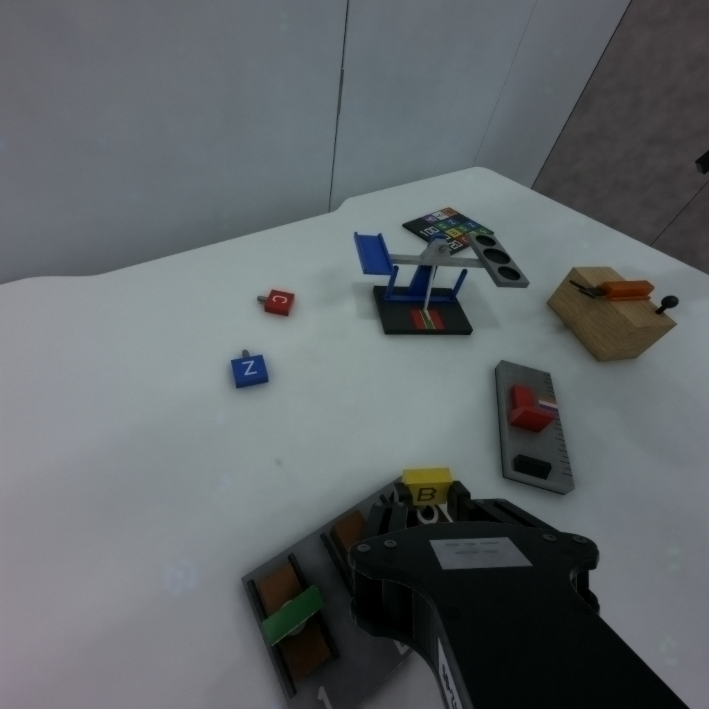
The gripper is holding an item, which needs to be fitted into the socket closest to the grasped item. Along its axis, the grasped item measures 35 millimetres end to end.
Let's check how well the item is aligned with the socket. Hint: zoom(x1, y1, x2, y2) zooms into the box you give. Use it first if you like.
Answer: zoom(370, 470, 470, 570)
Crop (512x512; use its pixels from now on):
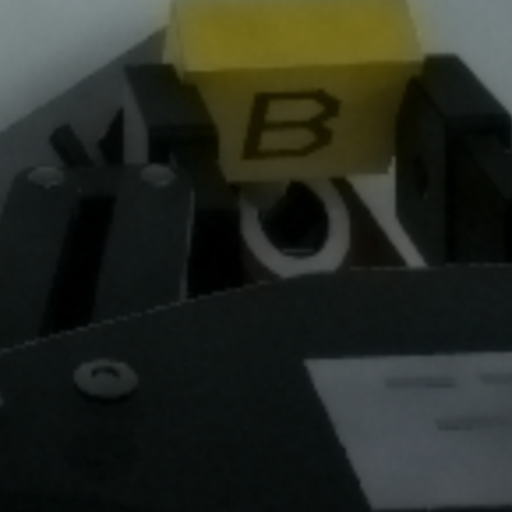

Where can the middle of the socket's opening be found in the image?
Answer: [294, 218]

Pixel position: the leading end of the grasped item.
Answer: [259, 191]

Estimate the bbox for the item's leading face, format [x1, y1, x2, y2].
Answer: [237, 171, 280, 212]

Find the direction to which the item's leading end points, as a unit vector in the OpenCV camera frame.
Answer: [0.00, 0.79, 0.62]

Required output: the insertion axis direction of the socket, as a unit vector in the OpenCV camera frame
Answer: [-0.15, 0.65, 0.74]

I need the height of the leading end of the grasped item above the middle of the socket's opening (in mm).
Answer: 2.0 mm

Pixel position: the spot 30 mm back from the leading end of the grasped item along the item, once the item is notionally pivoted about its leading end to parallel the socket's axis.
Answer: [342, 103]

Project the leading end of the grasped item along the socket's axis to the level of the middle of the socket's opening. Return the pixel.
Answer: [254, 197]

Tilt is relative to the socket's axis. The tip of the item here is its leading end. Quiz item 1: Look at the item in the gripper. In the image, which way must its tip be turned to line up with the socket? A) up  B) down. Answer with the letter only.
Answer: A

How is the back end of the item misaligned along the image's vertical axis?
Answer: Tilted up

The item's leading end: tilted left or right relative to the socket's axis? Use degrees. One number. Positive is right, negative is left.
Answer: 8.9

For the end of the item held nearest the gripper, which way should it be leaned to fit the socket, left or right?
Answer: right

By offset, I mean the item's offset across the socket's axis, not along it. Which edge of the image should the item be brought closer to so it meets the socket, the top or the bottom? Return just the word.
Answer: bottom

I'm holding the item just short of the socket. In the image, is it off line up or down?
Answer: up

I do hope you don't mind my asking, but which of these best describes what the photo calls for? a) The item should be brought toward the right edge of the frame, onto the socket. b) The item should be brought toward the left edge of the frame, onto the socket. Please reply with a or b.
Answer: a

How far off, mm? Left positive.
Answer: 4.8 mm

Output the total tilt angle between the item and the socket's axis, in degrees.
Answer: 14.0°
